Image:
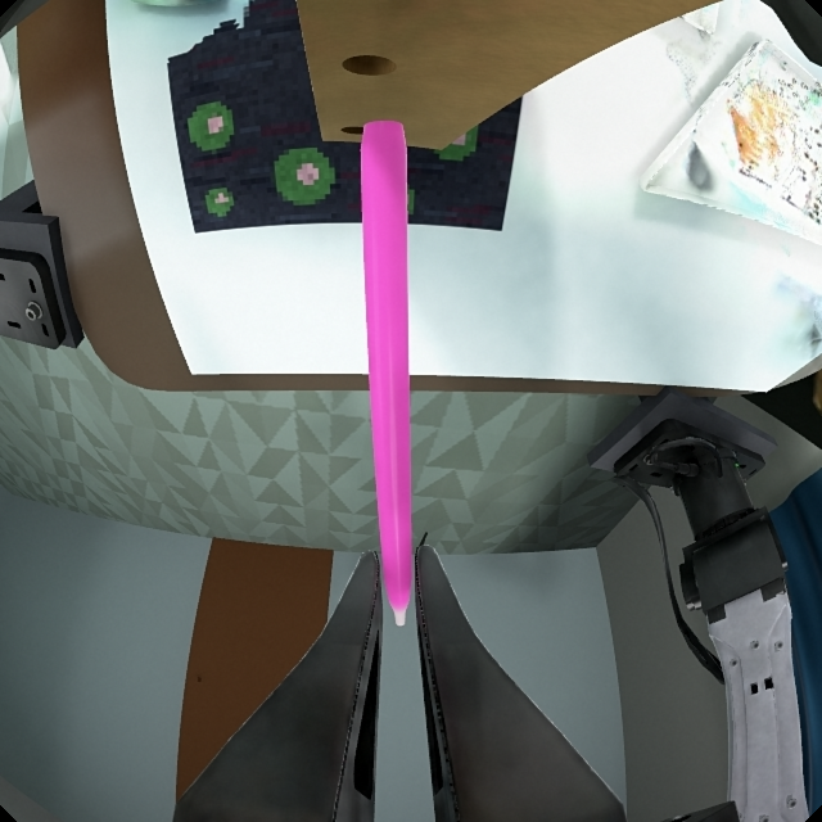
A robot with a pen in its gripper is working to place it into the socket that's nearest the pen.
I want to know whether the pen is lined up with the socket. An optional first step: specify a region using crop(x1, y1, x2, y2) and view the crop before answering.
crop(270, 0, 560, 290)
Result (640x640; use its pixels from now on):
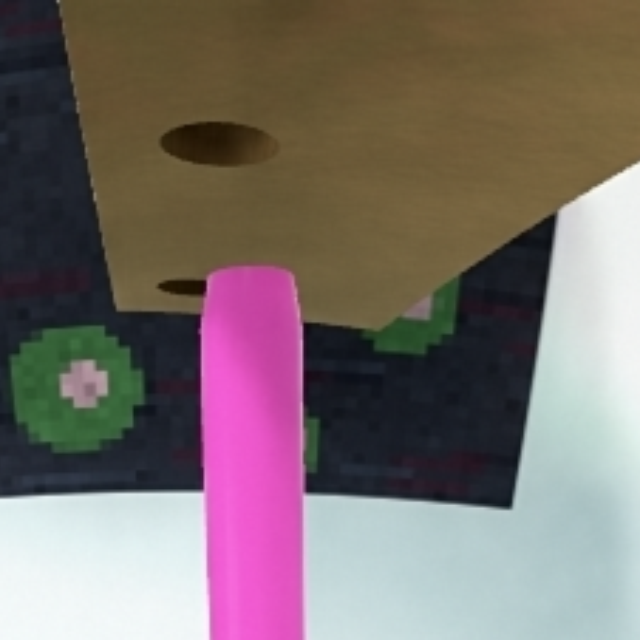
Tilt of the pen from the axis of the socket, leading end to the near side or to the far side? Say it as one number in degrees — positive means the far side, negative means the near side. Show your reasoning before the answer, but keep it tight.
If it were straight, the pen would be seen about 74° from end-on
It's seen about 75° from end-on
Its back end leans 75 - 74 = 1° to the far side, so its leading end points to the near side
So: -1
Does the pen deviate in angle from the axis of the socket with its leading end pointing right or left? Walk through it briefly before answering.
Leading end at (250, 276)
20 mm back along its center line: (254, 537)
If it were straight, that would be at (230, 537)
The difference has a component of 24.6 px right
At about 13.71 px/mm, that's 24.6 / 13.71 = 1.8 mm
Its back end leans asin(1.8 / 20) = 5° that way, so its leading end points left
So: left
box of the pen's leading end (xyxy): [205, 265, 295, 286]
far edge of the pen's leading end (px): (248, 286)
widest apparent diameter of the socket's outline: 121 px
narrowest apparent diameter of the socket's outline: 44 px
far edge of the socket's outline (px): (218, 166)
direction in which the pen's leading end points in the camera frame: [-0.01, -0.89, -0.46]
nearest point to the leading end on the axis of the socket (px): (206, 274)
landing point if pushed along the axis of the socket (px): (263, 146)
